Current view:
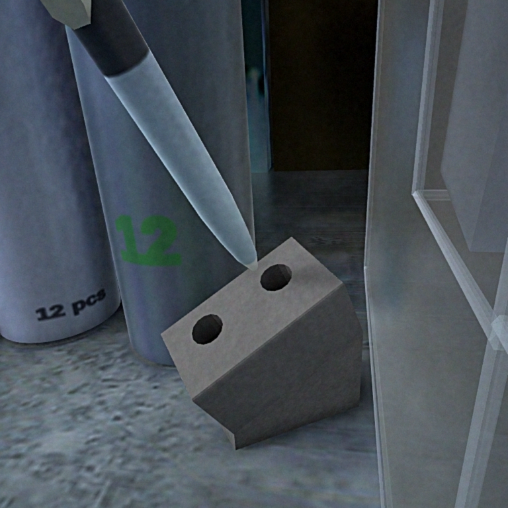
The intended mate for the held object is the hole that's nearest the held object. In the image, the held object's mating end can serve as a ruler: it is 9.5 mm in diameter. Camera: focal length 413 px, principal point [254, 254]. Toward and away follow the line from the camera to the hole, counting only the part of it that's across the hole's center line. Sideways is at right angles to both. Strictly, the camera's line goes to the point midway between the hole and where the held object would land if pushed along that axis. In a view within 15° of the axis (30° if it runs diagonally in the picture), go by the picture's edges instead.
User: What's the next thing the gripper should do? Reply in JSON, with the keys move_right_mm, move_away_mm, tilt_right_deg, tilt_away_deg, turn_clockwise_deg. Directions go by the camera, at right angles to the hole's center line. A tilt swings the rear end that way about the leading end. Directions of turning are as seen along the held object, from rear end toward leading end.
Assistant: {"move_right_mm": 4.5, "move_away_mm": -1.9, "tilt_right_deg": 0, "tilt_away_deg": 4, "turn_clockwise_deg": 0}
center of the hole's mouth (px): [275, 277]
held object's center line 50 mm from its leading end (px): [181, 150]
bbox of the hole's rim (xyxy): [260, 264, 291, 291]
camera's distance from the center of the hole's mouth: 13.9 cm
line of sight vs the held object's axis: 41°
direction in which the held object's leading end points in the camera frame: [0.35, 0.58, 0.74]
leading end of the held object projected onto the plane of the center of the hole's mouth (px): [262, 280]
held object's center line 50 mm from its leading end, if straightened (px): [177, 144]
